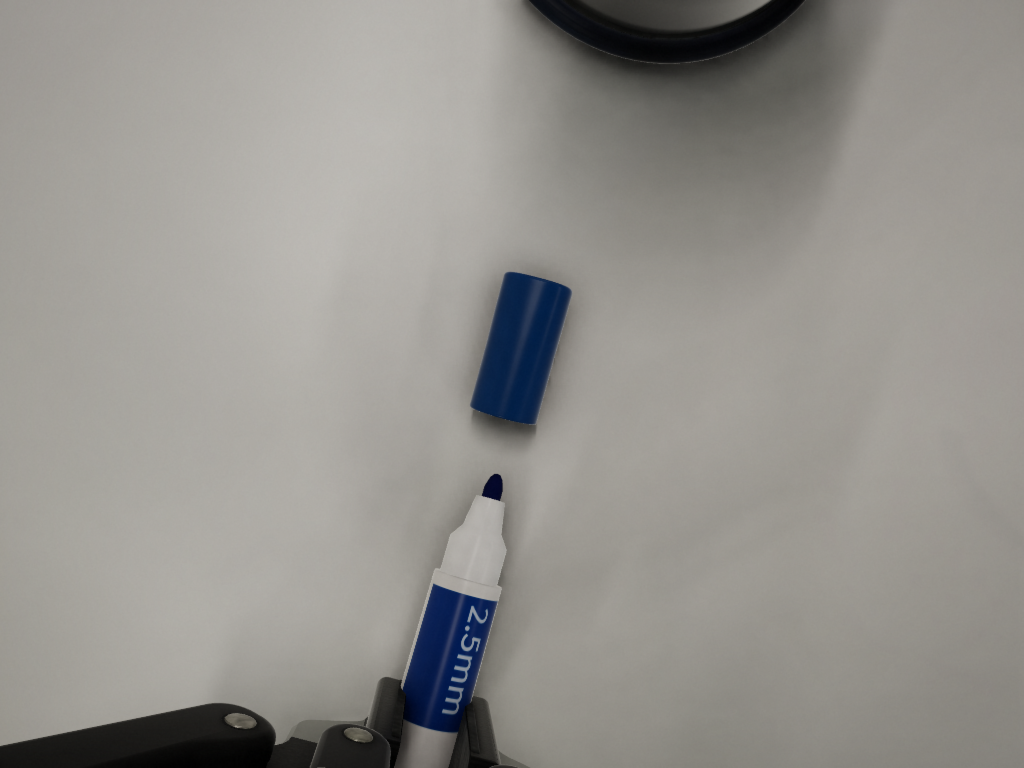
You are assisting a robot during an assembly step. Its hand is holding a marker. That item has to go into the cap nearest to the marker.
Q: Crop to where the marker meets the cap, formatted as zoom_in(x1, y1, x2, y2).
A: zoom_in(390, 350, 630, 590)
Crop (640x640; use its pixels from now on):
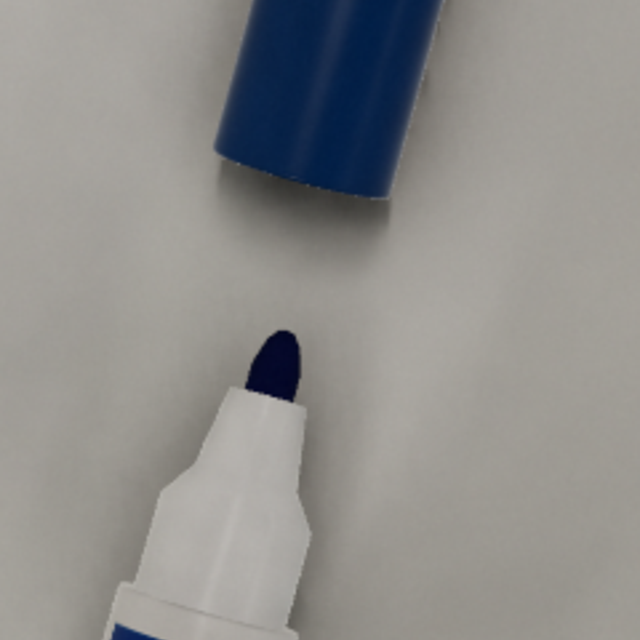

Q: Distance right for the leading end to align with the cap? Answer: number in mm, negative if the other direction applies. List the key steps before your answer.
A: Leading end at (287, 329), cap at (300, 174)
Gap along the axis ≈ 12.9 mm
Pushed straight in, it lands at (326, 185)
Its miss has a component of 28.2 px right
Scale that way ≈ 11.54 px/mm
Offset = 28.2 / 11.54 = 2.4 mm
Answer: -2.4

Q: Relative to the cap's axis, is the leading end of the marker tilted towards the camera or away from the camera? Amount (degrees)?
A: away, 14°

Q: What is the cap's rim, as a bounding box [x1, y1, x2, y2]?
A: [225, 153, 376, 196]

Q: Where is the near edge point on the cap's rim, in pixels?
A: (297, 181)

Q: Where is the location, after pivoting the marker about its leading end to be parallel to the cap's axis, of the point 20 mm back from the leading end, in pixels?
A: (227, 551)

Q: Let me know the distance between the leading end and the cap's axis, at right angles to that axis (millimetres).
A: 4.4 mm
